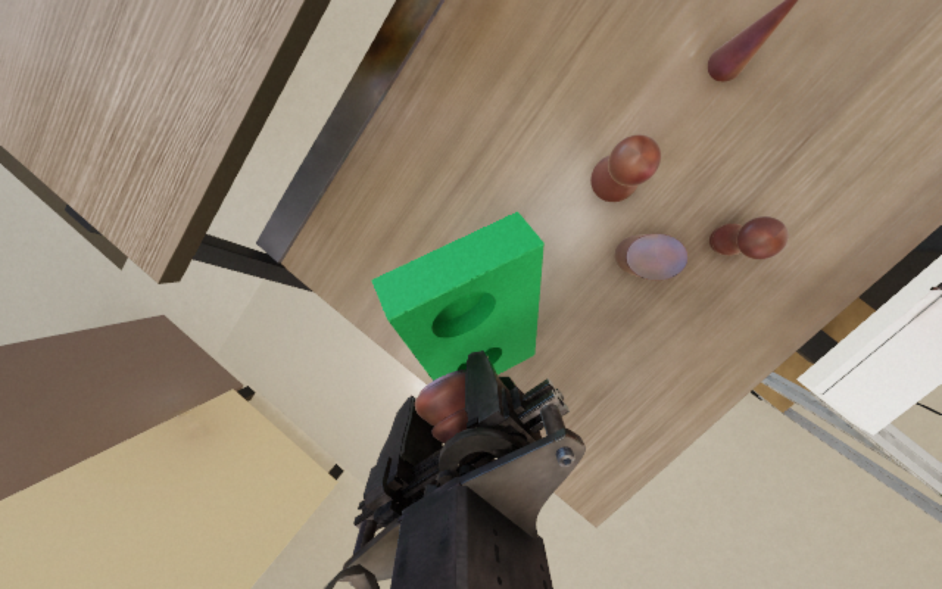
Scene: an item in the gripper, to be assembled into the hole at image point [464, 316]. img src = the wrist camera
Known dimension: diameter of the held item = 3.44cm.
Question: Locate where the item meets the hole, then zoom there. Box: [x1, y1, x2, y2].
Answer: [300, 230, 520, 450]
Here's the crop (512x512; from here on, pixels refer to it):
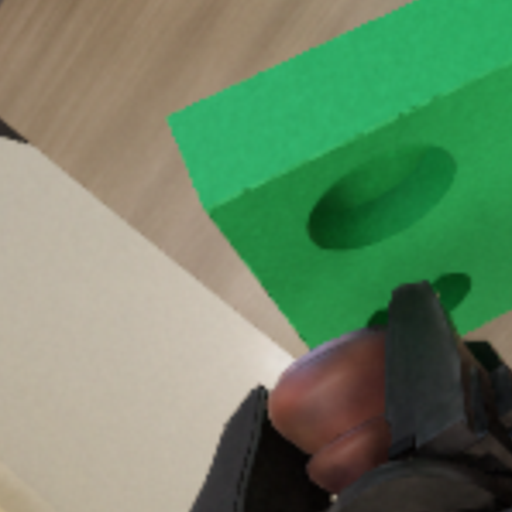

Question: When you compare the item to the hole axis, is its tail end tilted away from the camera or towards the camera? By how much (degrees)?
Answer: away, 4°

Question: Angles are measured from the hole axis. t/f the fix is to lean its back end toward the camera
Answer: true

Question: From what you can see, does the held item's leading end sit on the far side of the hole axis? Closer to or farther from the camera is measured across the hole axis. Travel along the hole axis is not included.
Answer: yes

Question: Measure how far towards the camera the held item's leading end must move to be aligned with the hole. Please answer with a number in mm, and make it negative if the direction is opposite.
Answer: 8.6
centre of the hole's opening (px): [383, 200]
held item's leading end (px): [336, 357]
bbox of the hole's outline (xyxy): [307, 145, 456, 250]
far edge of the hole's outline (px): [395, 234]
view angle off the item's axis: 74°
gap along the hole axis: 23.9 mm
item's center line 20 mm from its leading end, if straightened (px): [376, 444]
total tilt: 4°
